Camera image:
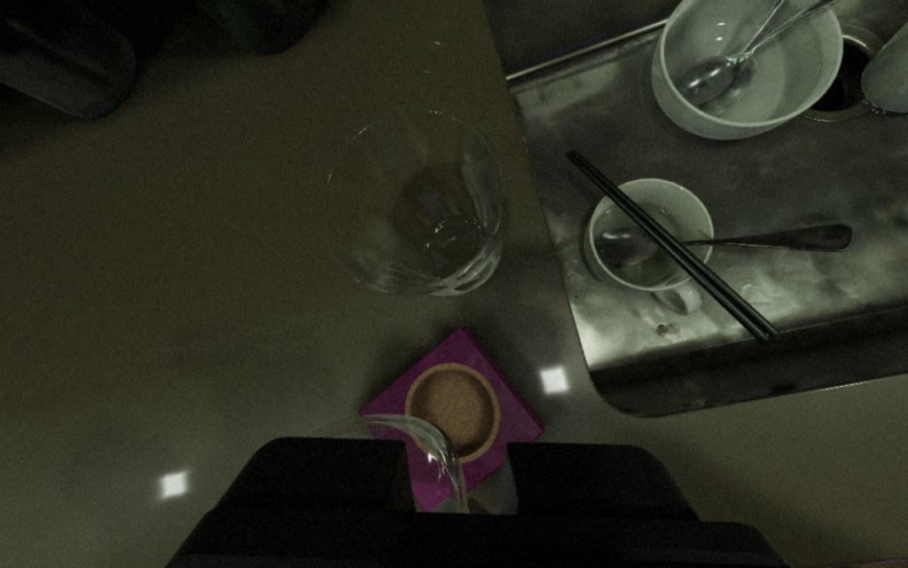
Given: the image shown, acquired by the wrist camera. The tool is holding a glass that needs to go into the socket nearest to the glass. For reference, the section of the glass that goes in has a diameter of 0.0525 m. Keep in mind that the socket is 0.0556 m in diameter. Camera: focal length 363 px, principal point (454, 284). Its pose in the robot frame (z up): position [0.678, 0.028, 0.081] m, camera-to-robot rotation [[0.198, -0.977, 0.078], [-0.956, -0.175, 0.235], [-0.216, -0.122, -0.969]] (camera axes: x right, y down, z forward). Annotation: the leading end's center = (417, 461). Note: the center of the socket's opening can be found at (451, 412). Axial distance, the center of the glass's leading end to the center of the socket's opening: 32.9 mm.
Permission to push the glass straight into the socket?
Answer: No. Swing the glass's back end 3° to the left, pivoting on its leading end. Shift the glass 11.9 mm to the right and 19.5 mm toward the top of the picture. Then push it straight in.
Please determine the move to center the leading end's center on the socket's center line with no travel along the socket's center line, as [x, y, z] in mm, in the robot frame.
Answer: [21.5, -7.7, 0.0]
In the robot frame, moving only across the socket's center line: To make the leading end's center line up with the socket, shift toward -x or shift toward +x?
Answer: +x
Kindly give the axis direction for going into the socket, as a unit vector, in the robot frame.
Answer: [0.00, 0.00, -1.00]
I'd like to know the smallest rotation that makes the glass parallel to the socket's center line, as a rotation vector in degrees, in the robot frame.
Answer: [-3, -2, 0]
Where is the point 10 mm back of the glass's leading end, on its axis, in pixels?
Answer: (412, 467)
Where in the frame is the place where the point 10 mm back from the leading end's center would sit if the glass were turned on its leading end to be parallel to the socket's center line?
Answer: (411, 467)
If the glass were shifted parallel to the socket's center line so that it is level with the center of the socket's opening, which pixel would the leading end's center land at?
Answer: (433, 443)
